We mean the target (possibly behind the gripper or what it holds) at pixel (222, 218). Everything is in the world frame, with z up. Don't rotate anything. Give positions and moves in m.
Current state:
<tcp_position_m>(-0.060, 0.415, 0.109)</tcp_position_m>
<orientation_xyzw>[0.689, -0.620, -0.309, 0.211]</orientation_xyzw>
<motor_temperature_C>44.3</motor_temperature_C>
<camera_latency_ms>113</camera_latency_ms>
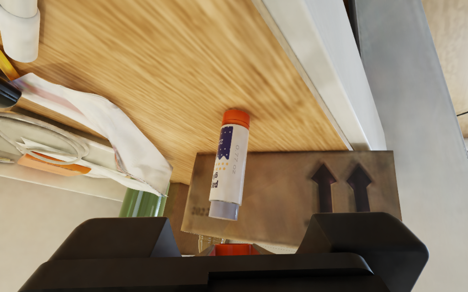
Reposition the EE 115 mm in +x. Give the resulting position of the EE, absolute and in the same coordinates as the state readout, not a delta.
(0.055, 0.415, 0.109)

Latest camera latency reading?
113 ms
